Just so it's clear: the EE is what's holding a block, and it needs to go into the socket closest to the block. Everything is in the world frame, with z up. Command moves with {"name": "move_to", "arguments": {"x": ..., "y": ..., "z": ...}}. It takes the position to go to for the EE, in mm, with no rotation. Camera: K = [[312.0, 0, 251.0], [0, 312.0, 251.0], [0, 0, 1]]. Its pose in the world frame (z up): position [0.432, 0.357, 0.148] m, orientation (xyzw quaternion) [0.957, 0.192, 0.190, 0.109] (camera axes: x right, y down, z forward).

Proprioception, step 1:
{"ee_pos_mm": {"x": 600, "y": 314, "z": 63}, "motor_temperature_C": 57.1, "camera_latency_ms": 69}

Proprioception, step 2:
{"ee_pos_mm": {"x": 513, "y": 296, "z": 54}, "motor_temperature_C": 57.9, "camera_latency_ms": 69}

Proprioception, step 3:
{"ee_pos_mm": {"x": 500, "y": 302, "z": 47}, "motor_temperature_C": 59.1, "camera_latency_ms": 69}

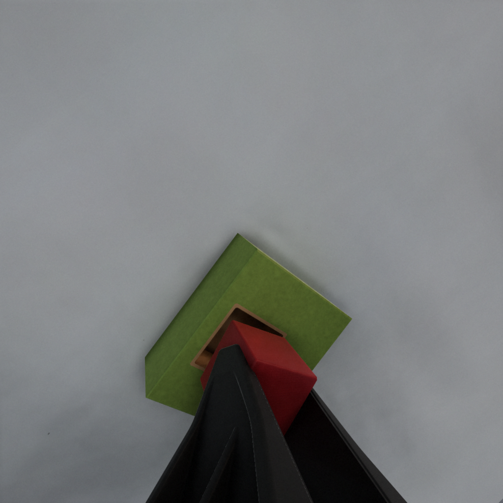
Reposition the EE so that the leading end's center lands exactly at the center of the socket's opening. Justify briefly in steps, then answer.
Now at {"x": 500, "y": 302, "z": 47}
Move by {"x": 0, "y": 0, "z": -6}
x: 500 + 0 = 500
y: 302 + 0 = 302
z: 47 - 6 = 41
=> {"name": "move_to", "arguments": {"x": 500, "y": 302, "z": 41}}
